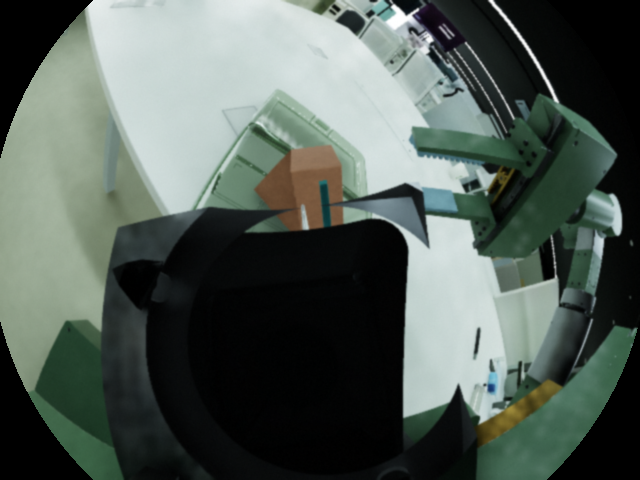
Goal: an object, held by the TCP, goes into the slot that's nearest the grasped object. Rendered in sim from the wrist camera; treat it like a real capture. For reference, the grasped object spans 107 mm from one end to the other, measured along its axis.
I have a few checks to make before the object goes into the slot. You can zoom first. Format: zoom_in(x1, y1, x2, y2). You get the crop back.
zoom_in(200, 100, 370, 270)
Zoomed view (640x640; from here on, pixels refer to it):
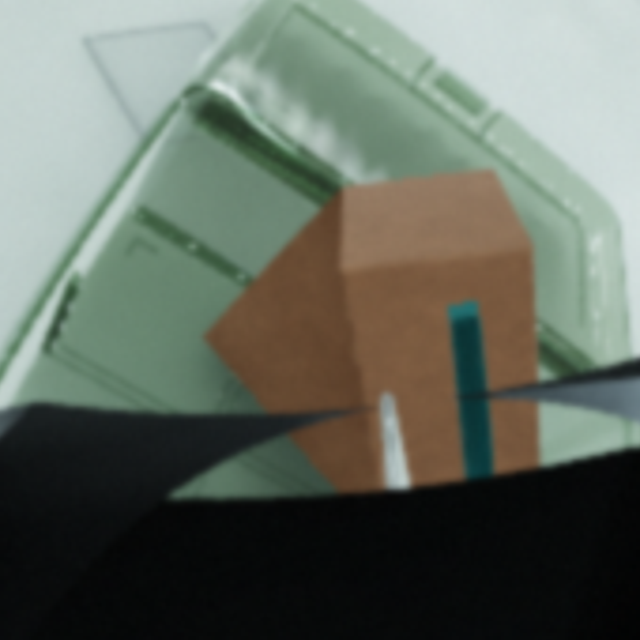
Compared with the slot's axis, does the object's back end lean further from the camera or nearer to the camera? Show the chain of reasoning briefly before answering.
If it were straight, the object would be seen about 37° from end-on
It's seen about 62° from end-on
Its back end leans 62 - 37 = 25° further from the camera, so its leading end points nearer to the camera
Final answer: further
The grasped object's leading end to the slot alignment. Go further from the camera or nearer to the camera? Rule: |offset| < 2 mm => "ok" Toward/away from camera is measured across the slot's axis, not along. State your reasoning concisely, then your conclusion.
Leading end at [401, 475], slot at [477, 445]
Gap along the axis ≈ 14.3 mm
Pushed straight in, it lands at [397, 427]
Its miss has a component of 30.1 px nearer to the camera
Scale that way ≈ 4.46 px/mm
Offset = 30.1 / 4.46 = 6.7 mm
Final answer: further
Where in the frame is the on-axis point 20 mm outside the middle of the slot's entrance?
[492, 514]
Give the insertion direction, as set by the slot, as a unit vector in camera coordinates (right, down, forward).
[-0.10, -0.65, 0.75]
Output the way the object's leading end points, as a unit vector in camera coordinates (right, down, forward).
[-0.13, -0.90, 0.41]
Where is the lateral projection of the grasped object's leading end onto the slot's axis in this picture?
[487, 493]
